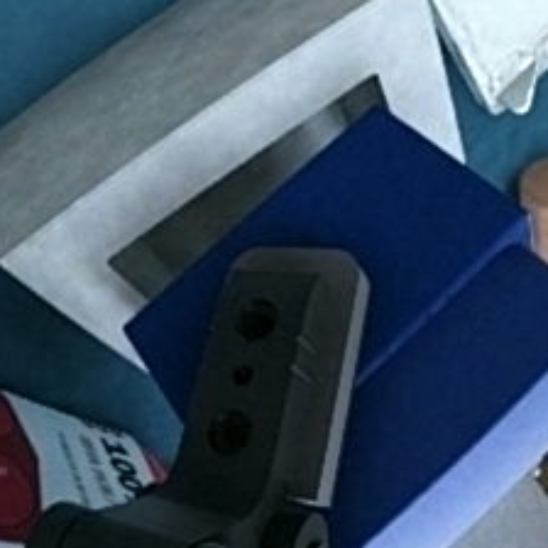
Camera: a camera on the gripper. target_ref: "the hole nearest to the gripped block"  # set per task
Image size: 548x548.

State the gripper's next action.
Swing the gripped block's back end 7° left, pivoting on its leading end. Shift the gripped block 2.8 mm right. Then guide it straight in.
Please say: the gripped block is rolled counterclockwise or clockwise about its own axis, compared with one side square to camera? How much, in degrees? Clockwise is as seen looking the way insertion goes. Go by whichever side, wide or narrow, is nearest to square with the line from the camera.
Clockwise, 3°
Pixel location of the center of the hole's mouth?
(296, 248)
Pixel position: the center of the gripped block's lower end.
(308, 287)
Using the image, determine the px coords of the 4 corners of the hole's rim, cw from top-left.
(103, 261), (377, 70), (432, 238), (239, 377)
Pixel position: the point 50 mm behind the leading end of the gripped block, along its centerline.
(468, 448)
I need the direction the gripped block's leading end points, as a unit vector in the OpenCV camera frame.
[-0.61, -0.53, 0.59]
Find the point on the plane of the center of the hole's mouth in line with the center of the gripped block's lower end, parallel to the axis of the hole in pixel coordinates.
(287, 257)
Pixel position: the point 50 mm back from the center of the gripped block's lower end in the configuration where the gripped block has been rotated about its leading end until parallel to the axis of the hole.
(443, 468)
